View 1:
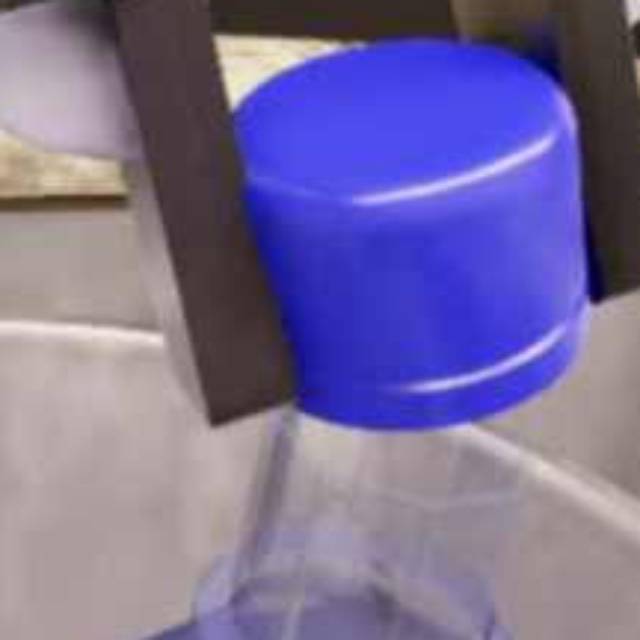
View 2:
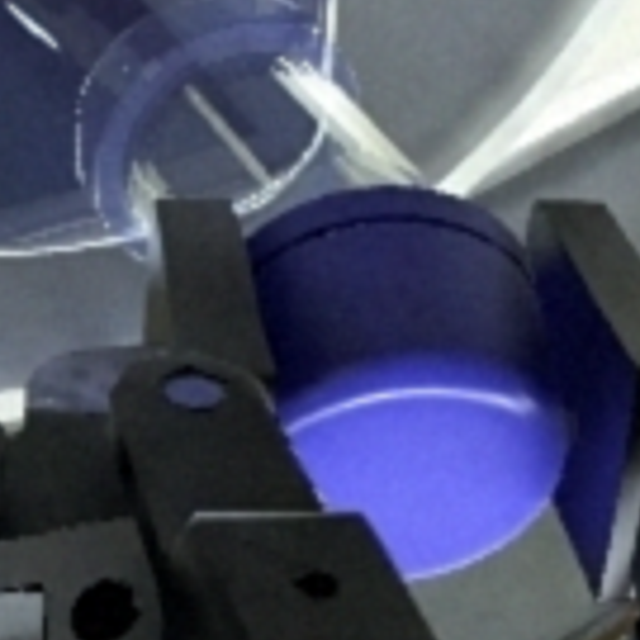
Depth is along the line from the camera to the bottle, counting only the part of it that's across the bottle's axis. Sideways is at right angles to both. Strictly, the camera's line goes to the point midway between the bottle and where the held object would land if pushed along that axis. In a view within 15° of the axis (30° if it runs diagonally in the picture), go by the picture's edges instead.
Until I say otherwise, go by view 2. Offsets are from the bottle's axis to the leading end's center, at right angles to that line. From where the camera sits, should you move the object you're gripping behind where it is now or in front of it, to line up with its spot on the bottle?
Behind
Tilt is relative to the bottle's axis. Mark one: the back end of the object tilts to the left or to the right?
left
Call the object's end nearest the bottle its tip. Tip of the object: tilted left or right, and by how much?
Right by 21°
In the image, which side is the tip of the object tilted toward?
Right
